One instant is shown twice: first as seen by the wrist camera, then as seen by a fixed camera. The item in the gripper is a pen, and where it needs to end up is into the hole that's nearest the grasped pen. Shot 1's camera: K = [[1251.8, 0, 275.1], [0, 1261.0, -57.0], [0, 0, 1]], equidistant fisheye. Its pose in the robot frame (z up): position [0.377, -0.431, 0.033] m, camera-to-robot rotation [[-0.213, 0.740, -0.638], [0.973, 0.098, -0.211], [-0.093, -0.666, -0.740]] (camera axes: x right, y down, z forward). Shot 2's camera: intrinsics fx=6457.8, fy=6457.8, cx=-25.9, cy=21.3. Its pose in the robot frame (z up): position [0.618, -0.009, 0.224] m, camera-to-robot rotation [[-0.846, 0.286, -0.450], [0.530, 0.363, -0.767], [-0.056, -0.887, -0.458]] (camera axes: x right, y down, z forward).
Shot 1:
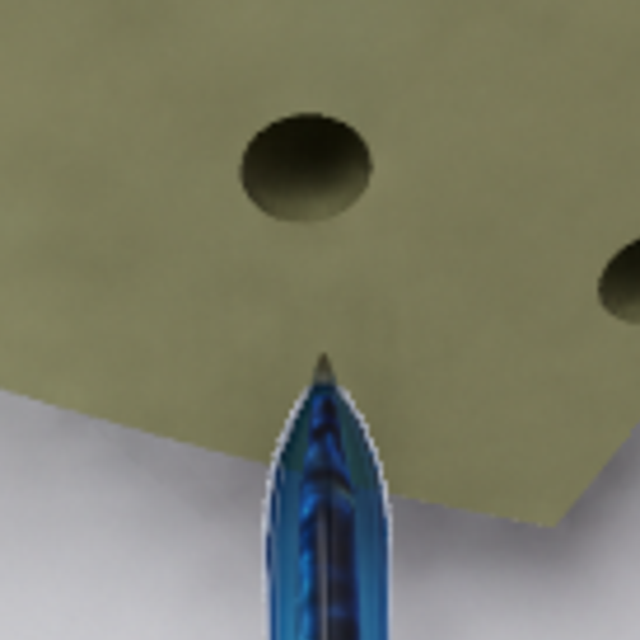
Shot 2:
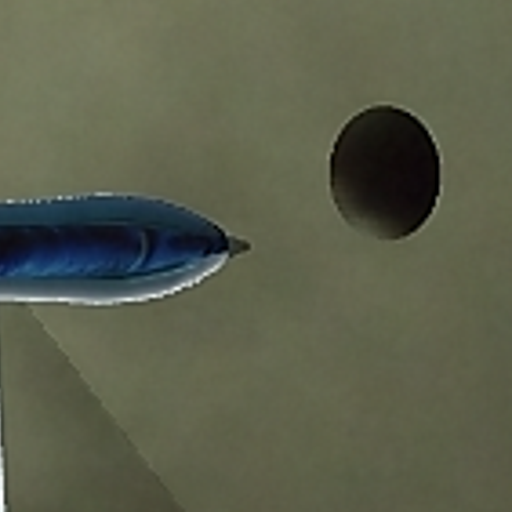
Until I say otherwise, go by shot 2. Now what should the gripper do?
Swing the pen's rear end 3° towards the camera, pivoting on its leading end. Move the pen 6.4 mm up in the image and 2.4 mm towards the camera. Then slide it straight in.
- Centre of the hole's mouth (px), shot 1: [306, 170]
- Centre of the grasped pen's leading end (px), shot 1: [323, 355]
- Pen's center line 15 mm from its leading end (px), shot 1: [326, 484]
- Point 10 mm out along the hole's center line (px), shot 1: [313, 233]
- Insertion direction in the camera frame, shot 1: [-0.04, -0.41, 0.91]
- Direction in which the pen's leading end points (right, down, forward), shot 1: [0.01, -0.42, 0.91]
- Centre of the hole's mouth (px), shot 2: [384, 173]
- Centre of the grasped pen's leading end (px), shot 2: [249, 246]
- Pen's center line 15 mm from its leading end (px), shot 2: [144, 248]
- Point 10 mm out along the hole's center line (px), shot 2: [323, 175]
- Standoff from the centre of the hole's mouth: 18.8 mm
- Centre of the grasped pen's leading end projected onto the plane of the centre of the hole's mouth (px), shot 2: [365, 241]
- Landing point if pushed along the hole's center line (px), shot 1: [309, 226]
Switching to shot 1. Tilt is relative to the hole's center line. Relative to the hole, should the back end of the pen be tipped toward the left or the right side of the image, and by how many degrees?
Toward the right side, 3 degrees
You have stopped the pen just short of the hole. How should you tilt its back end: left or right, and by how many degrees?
Right, 3°
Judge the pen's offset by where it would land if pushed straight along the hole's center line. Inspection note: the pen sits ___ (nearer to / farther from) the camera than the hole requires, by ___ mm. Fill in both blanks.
Farther from, 6.8 mm
